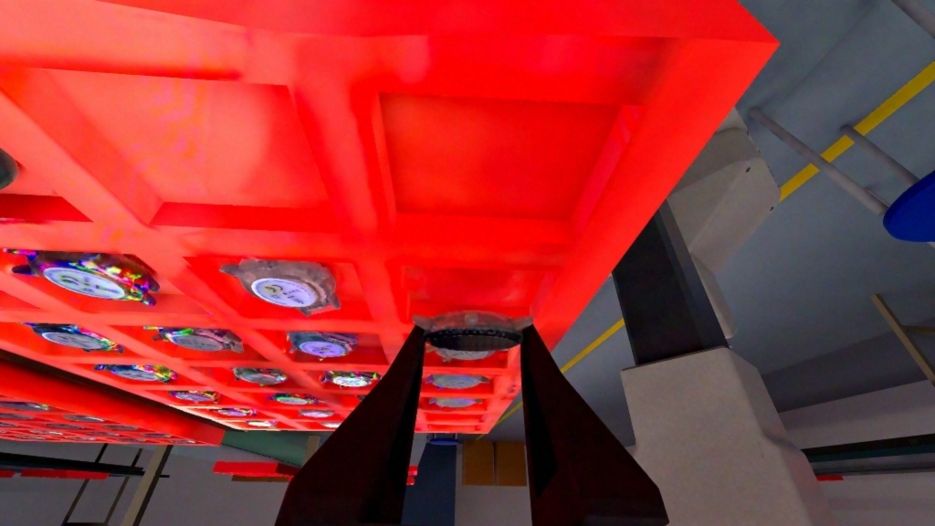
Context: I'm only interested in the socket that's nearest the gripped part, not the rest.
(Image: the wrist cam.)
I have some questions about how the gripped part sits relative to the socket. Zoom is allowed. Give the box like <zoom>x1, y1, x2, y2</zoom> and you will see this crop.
<zoom>350, 206, 670, 526</zoom>
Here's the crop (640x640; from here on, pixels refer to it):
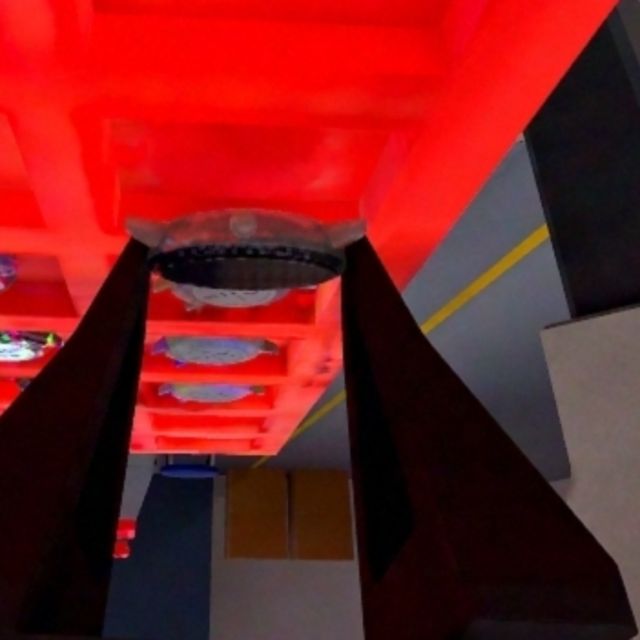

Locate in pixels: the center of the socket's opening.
(248, 186)

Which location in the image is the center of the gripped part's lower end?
(246, 225)

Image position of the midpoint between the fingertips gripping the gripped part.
(246, 248)

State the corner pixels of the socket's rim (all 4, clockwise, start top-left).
(92, 116), (421, 130), (364, 238), (115, 230)

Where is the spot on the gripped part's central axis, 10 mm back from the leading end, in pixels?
(246, 270)

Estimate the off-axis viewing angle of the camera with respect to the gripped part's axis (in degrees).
75 degrees

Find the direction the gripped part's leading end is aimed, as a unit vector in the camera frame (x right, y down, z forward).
[0.02, -0.92, 0.40]

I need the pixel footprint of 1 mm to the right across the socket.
4.2

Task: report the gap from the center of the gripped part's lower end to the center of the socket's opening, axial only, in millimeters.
13.0 mm

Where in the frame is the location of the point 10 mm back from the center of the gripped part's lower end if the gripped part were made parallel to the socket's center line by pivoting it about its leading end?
(246, 268)

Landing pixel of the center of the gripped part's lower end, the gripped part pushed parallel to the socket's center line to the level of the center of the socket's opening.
(246, 174)

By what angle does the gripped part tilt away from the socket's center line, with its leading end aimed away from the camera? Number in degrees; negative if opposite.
-10

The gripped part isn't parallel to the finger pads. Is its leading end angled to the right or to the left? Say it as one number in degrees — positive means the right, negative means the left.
-1

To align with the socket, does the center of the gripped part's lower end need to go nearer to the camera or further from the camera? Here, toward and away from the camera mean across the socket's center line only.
Further

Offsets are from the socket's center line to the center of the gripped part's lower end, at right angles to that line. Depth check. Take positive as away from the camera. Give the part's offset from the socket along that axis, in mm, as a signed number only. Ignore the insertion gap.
-6.2
